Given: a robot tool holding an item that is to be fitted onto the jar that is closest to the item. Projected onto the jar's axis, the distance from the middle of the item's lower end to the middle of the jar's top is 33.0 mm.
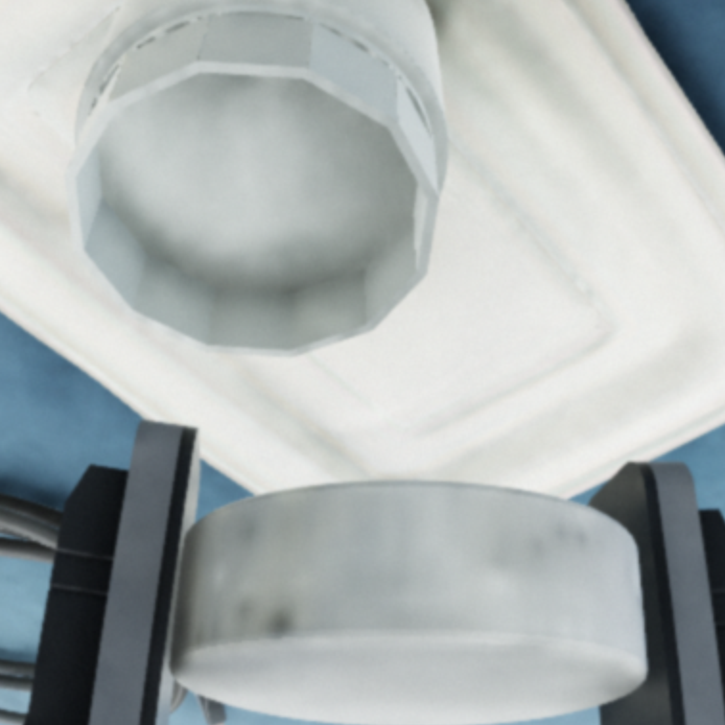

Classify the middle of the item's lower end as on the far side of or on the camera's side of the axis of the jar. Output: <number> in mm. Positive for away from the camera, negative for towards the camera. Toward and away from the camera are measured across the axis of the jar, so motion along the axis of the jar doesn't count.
+23.9
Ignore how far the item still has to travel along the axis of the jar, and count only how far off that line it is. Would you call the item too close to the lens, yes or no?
No
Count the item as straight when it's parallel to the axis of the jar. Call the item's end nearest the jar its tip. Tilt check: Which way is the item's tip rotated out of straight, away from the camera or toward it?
The tip is rotated 14° toward the camera.
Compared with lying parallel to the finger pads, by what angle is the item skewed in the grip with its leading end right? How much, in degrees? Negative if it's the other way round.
0
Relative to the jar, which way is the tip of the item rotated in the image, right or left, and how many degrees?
Right, 2 degrees
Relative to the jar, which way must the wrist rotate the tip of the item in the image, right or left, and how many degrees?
Left, 2 degrees
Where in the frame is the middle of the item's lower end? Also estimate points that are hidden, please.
(409, 563)
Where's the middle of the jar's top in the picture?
(248, 226)
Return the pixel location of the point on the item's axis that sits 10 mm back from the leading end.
(408, 643)
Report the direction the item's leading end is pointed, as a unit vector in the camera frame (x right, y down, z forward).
[0.01, -0.79, 0.61]
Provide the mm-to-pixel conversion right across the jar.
8.0
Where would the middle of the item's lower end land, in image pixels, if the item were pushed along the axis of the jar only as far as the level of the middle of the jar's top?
(400, 363)
